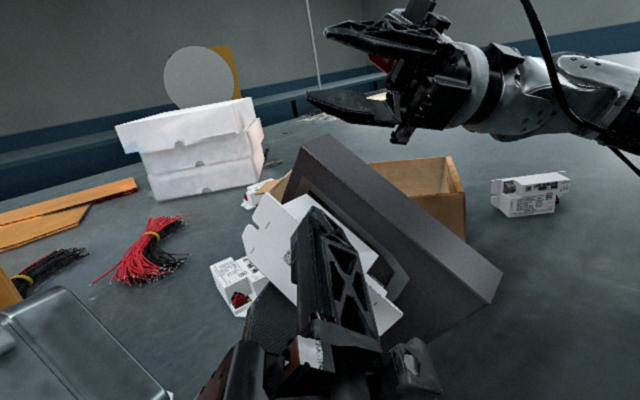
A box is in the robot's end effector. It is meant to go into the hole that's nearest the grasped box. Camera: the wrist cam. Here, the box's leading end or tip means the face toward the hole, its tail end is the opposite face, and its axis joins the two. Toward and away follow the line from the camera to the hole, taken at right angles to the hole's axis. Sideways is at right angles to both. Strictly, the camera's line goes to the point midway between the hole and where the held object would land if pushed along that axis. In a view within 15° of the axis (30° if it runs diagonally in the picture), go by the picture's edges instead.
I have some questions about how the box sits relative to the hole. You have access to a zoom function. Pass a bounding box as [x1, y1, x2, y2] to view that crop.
[250, 130, 450, 330]
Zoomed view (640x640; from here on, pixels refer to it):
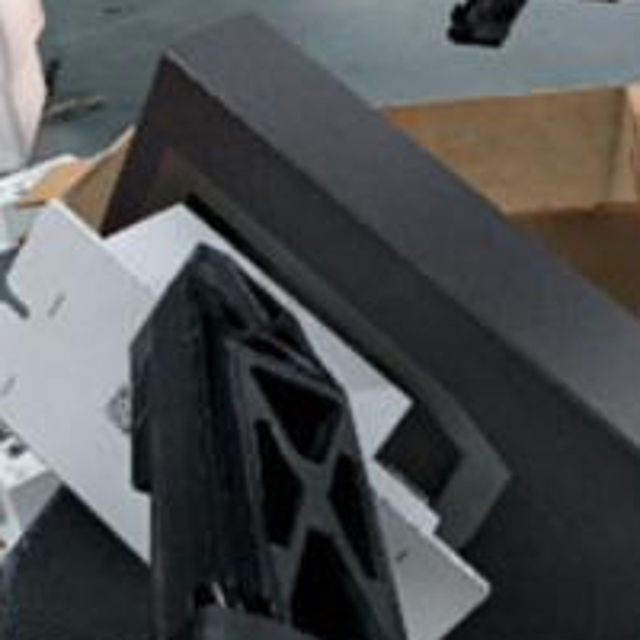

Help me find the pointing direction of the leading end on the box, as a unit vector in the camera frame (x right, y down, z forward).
[0.46, -0.25, 0.86]

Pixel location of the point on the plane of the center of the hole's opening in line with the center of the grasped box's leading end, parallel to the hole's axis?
[284, 381]

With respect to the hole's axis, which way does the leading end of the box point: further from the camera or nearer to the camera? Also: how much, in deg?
16 deg further

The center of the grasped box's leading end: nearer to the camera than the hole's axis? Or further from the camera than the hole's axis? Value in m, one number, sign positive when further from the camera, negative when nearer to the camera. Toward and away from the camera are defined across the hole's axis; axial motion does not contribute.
-0.0007

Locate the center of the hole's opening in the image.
[283, 384]

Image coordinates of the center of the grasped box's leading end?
[261, 401]

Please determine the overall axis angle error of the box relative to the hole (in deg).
17
